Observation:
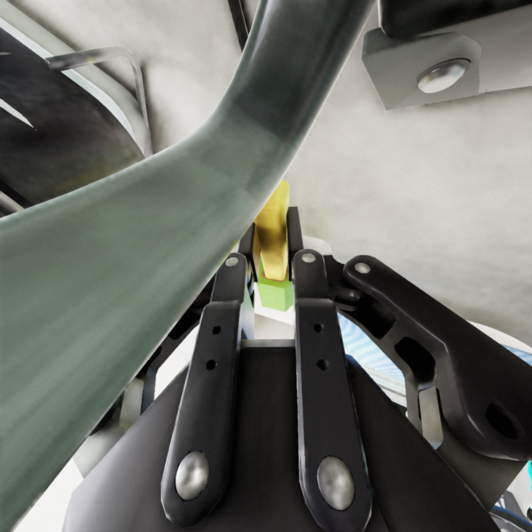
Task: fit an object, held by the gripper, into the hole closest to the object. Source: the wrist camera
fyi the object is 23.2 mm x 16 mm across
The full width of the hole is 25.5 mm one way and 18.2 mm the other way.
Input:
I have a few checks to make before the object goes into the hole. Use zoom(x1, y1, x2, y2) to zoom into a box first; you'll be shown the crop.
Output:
zoom(200, 170, 350, 320)
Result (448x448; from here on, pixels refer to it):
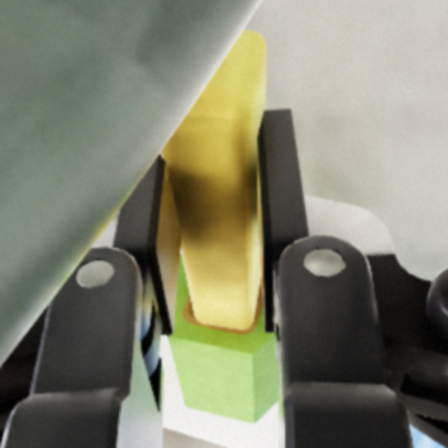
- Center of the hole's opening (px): [229, 287]
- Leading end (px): [229, 293]
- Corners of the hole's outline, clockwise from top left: [210, 249], [271, 259], [249, 330], [184, 317]
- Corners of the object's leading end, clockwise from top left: [210, 257], [262, 263], [250, 333], [195, 325]
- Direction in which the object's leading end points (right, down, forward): [0.09, 0.51, 0.86]
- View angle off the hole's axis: 38 degrees
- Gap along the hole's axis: 1.2 mm
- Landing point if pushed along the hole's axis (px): [229, 296]
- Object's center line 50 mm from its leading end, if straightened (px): [217, 146]

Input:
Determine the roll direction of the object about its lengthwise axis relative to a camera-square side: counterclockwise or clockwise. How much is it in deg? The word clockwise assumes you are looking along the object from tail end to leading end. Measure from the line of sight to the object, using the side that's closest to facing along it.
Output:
Clockwise, 14 degrees

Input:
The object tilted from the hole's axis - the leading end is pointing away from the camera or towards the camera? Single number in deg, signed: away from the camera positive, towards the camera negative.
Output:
7

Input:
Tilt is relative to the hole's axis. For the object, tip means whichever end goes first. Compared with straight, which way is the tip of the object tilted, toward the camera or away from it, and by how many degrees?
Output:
Away from the camera, 7°

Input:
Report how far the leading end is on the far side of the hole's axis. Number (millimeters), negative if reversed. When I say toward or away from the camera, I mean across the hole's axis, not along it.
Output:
-3.1

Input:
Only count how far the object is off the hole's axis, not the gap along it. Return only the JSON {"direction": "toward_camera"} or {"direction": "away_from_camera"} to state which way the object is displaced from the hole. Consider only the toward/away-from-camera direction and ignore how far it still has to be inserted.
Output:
{"direction": "toward_camera"}

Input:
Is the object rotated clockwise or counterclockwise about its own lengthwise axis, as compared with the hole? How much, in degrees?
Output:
Counterclockwise, 5 degrees

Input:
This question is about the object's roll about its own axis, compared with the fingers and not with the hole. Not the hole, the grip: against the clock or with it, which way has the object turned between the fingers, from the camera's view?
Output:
with

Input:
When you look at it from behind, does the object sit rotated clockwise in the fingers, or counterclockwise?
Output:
clockwise
